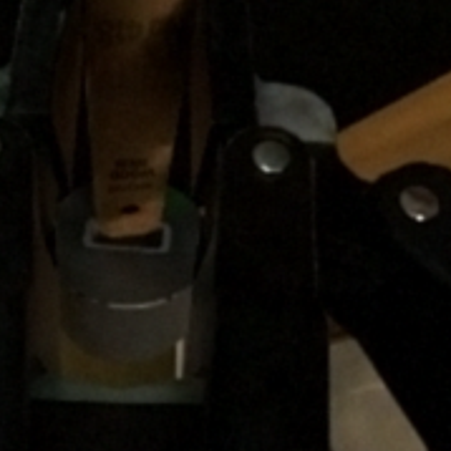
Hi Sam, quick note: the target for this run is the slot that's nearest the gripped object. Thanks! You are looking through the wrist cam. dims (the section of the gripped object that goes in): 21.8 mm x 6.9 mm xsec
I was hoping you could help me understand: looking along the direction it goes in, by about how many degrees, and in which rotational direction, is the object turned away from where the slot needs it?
12° counterclockwise
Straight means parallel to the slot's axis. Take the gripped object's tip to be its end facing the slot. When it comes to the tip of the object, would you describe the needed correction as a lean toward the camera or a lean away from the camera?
Toward
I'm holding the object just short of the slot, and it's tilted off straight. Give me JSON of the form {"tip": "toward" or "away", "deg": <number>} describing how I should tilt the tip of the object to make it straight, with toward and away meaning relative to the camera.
{"tip": "toward", "deg": 15}
